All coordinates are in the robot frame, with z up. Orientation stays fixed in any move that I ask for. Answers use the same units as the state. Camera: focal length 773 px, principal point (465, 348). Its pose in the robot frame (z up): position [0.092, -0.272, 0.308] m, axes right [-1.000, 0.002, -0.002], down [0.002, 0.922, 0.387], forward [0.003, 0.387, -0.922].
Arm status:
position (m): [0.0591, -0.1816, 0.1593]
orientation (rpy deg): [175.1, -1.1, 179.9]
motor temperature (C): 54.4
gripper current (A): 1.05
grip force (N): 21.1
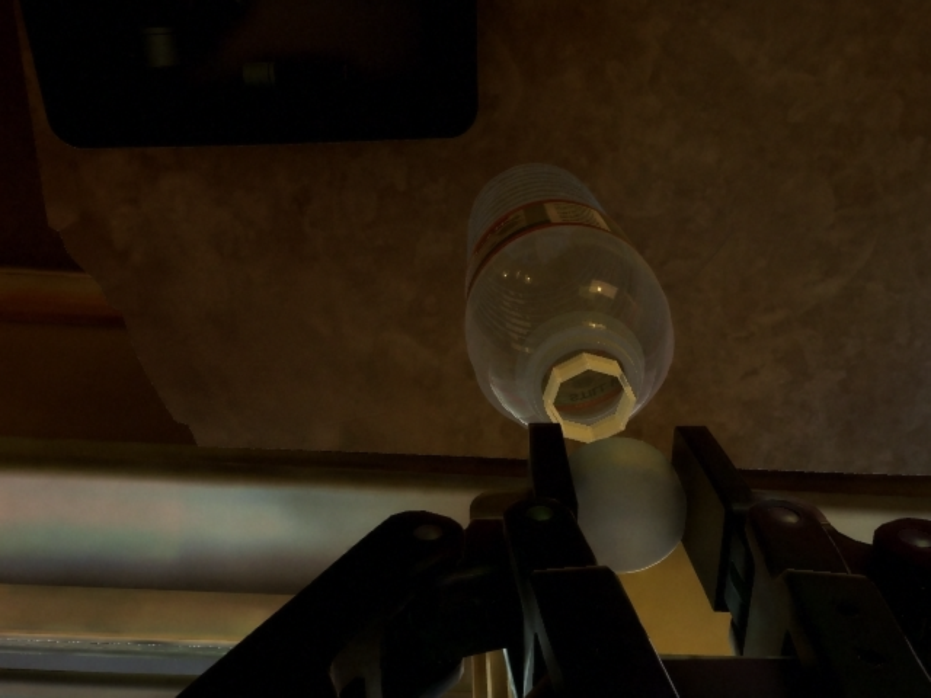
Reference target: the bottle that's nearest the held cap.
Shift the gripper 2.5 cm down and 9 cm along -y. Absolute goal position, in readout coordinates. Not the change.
[0.0591, -0.2716, 0.1343]
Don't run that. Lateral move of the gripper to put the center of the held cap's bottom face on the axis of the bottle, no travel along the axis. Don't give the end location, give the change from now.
[0.0010, -0.0063, 0.0000]
